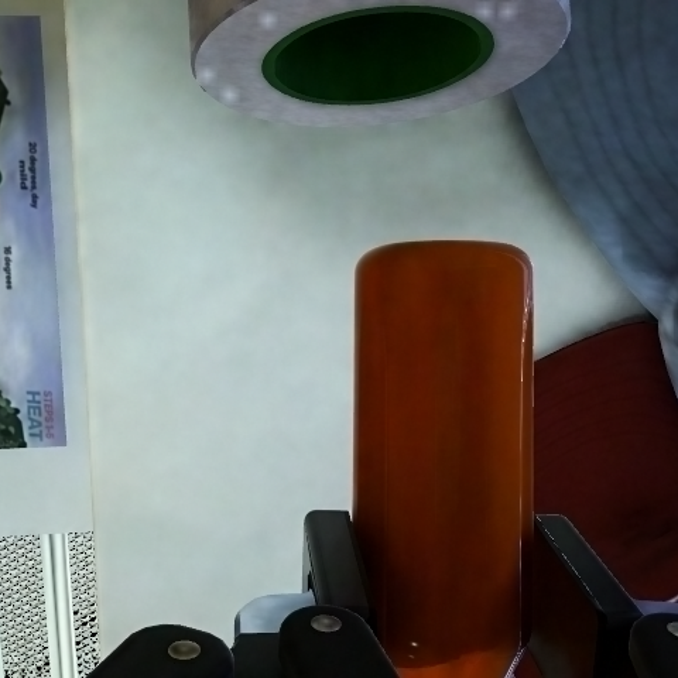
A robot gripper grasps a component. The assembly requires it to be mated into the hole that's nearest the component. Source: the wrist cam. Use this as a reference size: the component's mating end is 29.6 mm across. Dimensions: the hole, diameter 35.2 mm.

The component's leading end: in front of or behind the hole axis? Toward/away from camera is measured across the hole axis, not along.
behind
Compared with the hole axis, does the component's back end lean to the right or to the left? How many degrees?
left, 5 degrees
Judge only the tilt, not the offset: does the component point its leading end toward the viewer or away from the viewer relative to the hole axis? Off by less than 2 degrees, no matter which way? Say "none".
toward
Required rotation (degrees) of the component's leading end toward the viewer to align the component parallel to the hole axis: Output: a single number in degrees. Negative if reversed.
-7
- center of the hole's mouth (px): (376, 61)
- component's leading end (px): (442, 246)
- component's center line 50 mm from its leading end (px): (440, 543)
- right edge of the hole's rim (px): (481, 47)
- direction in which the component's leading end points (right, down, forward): [0.01, -1.00, 0.00]
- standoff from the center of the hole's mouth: 32.5 mm
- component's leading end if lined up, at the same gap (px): (389, 246)
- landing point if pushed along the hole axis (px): (427, 63)
